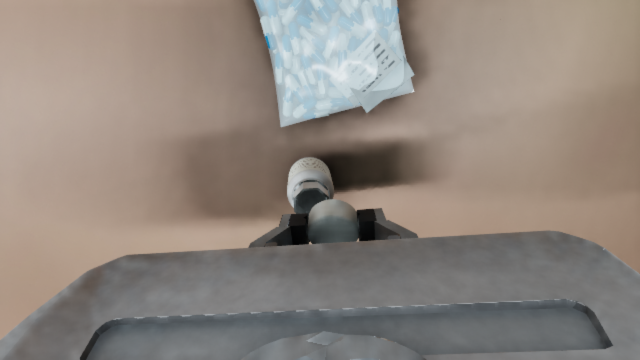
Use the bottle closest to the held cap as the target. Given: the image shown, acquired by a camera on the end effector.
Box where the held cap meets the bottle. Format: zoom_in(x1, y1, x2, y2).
zoom_in(280, 140, 400, 260)
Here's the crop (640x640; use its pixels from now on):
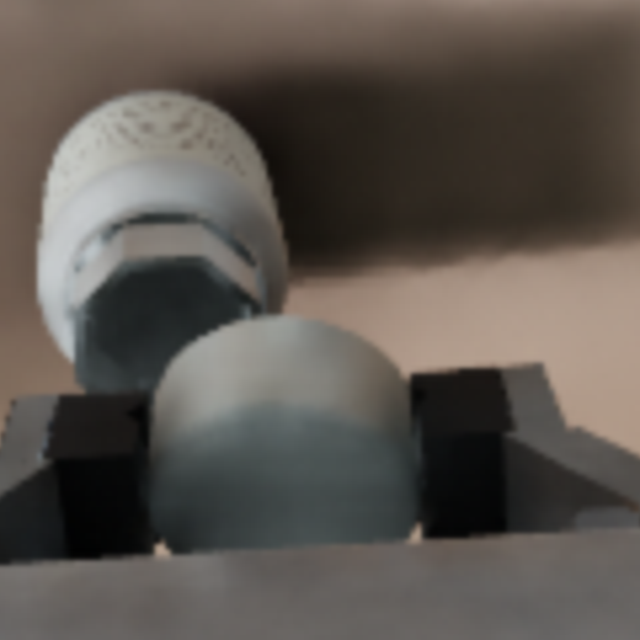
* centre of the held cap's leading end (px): [283, 415]
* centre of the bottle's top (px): [168, 344]
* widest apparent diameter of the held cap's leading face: 261 px
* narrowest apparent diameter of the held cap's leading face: 192 px
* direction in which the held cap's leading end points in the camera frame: [0.05, -0.58, 0.81]
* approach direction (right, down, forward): [-0.06, -0.36, 0.93]
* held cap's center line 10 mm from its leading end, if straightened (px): [292, 460]
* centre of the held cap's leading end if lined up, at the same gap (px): [171, 395]
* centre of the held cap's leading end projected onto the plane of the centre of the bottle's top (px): [272, 363]
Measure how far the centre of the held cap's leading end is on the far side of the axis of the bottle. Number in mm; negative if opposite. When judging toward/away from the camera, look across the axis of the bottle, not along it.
4.5
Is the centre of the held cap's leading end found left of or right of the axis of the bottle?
right
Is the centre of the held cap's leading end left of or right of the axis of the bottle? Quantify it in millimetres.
right, 12.2 mm
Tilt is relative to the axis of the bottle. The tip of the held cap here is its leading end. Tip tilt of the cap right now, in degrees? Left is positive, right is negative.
-7.6°
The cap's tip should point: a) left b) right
a
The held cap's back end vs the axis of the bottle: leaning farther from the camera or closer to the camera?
farther
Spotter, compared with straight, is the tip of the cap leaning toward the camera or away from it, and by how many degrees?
Toward the camera, 13.6°
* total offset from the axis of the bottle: 13.0 mm
